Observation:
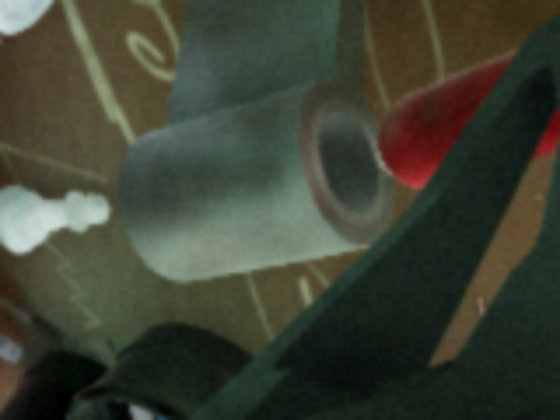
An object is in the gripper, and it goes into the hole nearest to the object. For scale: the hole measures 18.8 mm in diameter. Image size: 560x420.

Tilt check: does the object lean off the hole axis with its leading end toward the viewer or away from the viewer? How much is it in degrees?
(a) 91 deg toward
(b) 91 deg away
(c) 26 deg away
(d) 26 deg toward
c
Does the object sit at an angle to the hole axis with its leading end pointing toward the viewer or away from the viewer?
Away
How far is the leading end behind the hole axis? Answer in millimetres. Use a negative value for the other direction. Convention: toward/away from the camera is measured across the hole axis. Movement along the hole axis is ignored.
8.1
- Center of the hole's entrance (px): (349, 162)
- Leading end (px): (393, 152)
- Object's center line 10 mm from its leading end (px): (423, 141)
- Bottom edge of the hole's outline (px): (364, 212)
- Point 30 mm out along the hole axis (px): (498, 121)
